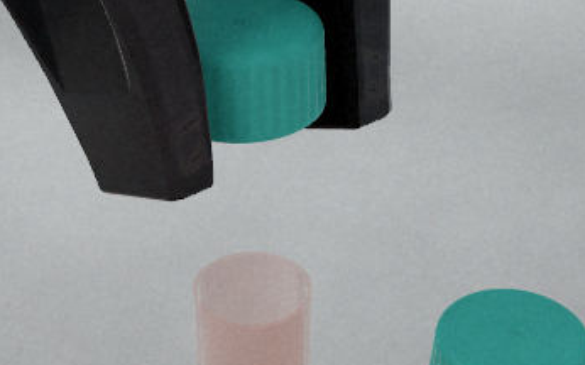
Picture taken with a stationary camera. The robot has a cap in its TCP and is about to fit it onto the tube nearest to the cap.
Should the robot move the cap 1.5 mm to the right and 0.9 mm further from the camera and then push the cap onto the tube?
Yes. It's already straight, so go ahead.
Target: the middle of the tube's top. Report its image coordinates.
(252, 288)
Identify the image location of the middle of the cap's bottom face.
(239, 99)
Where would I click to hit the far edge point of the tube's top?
(251, 251)
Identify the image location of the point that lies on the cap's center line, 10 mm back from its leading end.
(239, 26)
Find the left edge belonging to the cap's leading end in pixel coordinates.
(154, 100)
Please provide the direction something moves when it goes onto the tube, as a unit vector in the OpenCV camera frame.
[0.01, 0.82, 0.57]
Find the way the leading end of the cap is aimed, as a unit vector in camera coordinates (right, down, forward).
[0.01, 0.83, 0.56]
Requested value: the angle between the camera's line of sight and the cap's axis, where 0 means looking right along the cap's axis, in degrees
60.4
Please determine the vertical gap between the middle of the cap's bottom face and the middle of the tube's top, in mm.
30.6
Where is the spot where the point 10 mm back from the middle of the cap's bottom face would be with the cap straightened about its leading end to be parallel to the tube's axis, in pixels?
(239, 26)
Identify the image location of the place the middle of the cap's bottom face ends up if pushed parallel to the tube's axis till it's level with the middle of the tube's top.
(241, 292)
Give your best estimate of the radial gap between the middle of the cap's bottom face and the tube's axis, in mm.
1.7
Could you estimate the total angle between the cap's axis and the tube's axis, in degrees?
0.4
